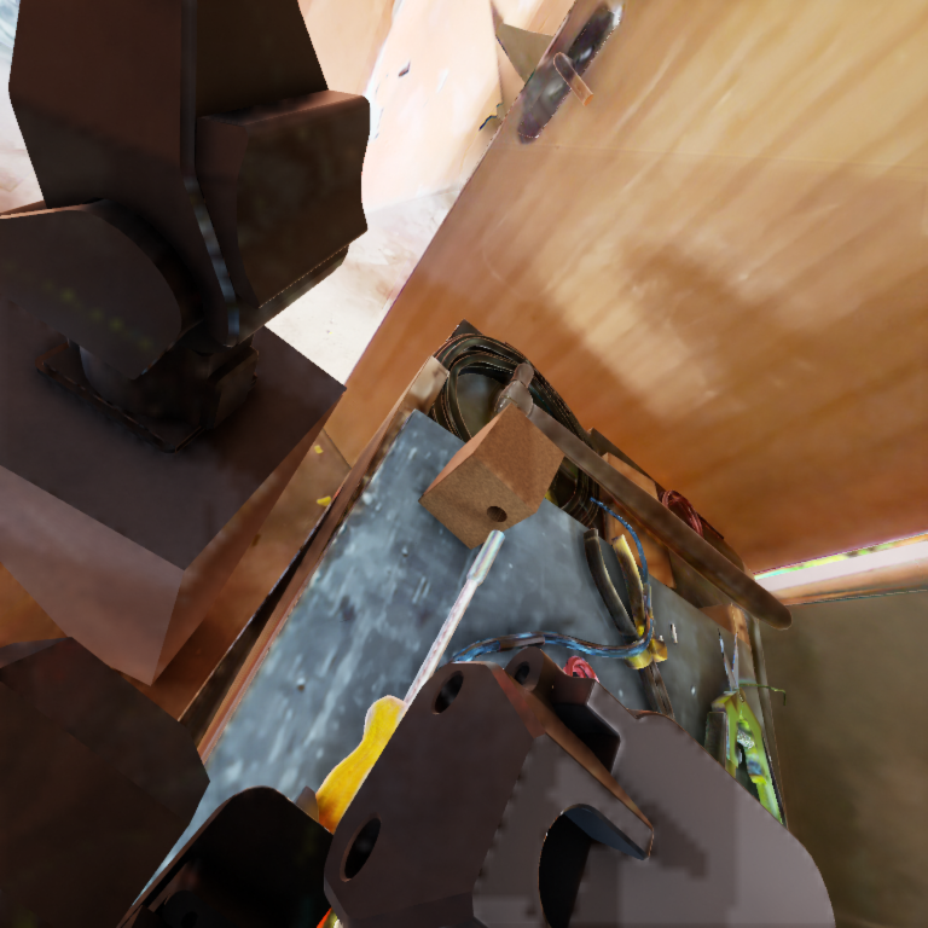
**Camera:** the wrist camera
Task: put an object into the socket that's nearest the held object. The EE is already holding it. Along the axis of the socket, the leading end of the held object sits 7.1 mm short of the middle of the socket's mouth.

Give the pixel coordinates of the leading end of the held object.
[497, 534]
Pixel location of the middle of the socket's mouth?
[496, 514]
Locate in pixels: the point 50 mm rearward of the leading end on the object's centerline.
[457, 607]
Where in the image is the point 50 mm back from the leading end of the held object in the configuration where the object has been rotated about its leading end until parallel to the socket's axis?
[457, 607]
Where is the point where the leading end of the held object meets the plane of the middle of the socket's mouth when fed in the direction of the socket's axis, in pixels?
[502, 526]
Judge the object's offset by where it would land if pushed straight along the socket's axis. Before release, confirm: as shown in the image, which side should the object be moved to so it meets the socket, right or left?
Left
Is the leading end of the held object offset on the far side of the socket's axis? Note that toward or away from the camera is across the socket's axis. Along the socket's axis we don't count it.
yes
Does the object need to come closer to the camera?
Yes.
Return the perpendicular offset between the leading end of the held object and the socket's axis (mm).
9 mm
